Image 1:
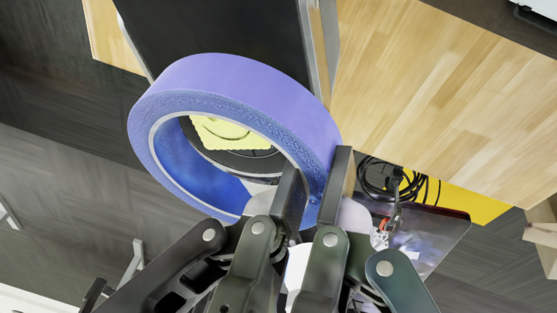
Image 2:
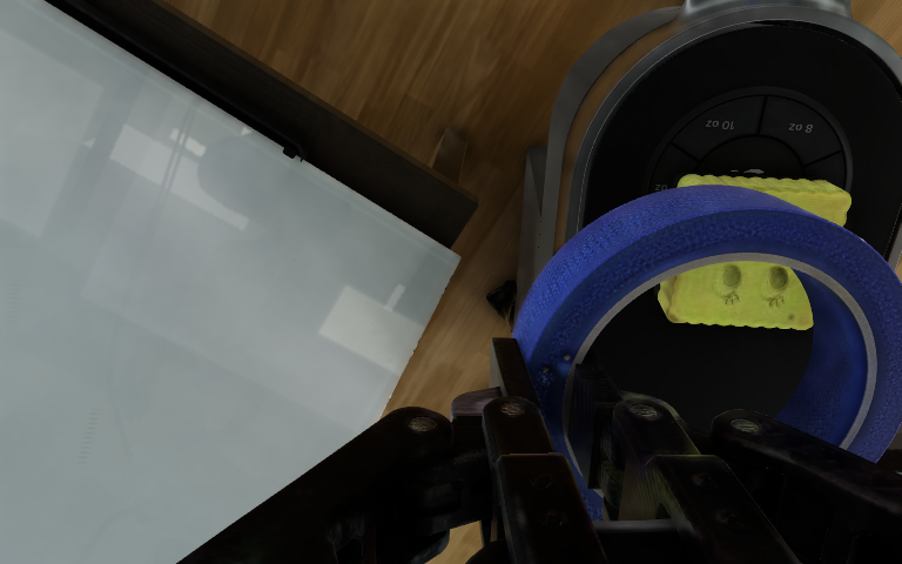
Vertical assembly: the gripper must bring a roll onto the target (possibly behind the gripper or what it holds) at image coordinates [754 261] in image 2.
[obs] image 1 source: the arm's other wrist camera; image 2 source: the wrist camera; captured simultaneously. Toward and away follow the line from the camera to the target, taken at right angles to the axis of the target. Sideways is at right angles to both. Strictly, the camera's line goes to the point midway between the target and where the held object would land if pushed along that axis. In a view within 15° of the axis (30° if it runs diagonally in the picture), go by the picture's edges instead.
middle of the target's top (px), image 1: [226, 122]
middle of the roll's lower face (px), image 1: [245, 139]
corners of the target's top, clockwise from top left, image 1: [176, 93], [252, 88], [272, 150], [205, 150]
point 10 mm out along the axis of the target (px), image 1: [221, 133]
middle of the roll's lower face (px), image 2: [682, 357]
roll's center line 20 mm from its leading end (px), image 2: [711, 393]
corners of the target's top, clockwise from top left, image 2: [690, 184], [856, 191], [814, 332], [664, 323]
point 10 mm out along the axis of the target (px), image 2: [766, 273]
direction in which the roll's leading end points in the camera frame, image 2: [-0.03, -0.36, 0.93]
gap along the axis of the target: 36 mm
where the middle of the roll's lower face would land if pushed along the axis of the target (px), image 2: [654, 303]
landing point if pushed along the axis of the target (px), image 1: [262, 98]
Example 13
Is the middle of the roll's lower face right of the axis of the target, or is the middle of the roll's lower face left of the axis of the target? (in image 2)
left
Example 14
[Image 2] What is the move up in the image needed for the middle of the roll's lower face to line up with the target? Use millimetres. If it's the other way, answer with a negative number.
17
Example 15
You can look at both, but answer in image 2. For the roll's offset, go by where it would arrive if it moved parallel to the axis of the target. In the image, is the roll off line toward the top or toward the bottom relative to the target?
Toward the bottom
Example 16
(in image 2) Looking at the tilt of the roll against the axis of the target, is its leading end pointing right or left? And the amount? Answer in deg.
left, 6°
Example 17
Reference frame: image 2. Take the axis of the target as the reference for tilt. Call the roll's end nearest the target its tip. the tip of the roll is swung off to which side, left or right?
left
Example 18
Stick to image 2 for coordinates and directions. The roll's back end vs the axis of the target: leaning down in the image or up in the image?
up
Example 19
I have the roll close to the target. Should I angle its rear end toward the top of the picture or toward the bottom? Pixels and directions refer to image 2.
Bottom
